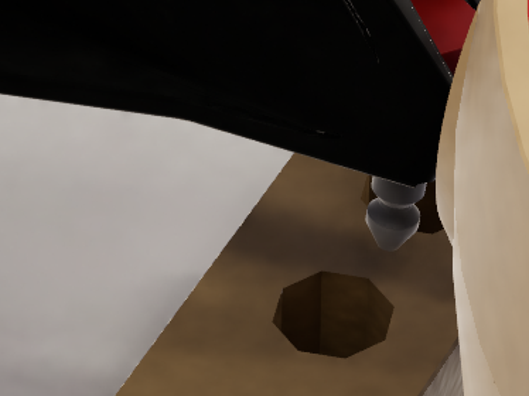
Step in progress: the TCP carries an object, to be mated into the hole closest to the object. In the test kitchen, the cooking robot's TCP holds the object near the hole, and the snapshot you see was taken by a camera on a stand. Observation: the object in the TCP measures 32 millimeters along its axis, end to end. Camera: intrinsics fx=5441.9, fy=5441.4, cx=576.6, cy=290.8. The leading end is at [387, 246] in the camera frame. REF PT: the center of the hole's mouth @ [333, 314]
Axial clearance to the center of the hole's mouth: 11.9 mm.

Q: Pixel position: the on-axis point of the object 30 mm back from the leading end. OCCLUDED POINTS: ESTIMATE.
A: [426, 29]
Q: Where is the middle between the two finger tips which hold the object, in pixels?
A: [481, 42]
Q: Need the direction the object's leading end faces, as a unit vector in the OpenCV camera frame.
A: [-0.16, 0.78, 0.60]
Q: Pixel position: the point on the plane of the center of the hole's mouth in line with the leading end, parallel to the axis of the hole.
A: [385, 319]
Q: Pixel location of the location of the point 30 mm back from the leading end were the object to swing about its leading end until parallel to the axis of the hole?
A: [394, 50]
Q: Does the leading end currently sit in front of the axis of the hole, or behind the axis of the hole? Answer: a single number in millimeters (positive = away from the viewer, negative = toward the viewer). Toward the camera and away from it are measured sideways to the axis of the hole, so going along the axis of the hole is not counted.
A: -1
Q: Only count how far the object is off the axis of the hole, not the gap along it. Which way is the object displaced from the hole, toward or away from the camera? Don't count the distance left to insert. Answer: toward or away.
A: toward
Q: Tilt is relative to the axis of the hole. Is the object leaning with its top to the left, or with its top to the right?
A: Top to the right
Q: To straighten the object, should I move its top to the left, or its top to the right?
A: Top to the left
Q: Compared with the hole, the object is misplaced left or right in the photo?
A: Right
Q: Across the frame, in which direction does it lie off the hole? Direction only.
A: right
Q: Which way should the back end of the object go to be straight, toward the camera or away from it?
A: Toward the camera, by 8°.
